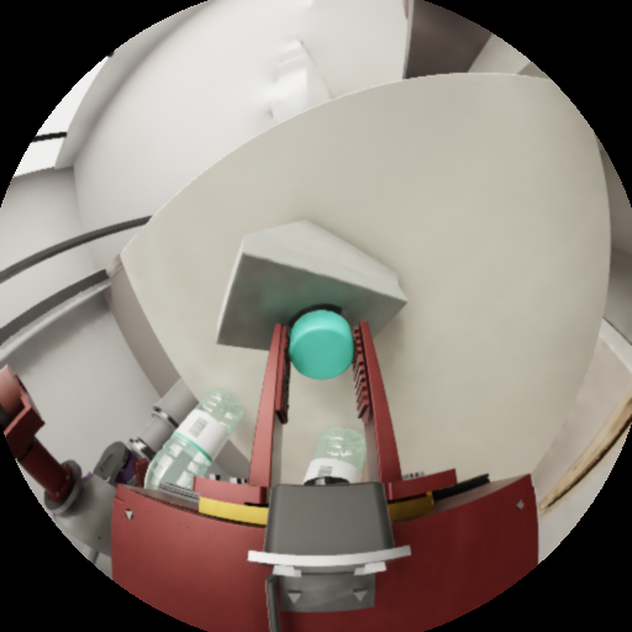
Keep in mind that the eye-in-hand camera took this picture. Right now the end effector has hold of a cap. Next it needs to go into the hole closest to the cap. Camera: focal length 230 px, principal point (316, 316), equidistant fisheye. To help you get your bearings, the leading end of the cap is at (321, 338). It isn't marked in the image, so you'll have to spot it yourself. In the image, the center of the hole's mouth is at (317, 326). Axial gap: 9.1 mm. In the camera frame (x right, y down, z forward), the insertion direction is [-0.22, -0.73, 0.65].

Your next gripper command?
Tilt the cap's tail end 7 degrees right and 25 degrees away from the camera, pivoting on its leading end. Then push it straight in.

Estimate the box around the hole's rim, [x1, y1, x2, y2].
[287, 303, 347, 344]

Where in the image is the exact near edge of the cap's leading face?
(315, 310)

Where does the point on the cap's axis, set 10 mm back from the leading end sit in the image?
(321, 348)

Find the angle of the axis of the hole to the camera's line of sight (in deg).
52

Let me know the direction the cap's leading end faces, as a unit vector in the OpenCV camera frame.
[-0.01, -0.42, 0.91]

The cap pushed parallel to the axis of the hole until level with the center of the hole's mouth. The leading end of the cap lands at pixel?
(317, 325)

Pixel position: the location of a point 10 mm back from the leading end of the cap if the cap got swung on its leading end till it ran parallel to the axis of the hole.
(325, 353)

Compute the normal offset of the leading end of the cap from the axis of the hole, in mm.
0.5
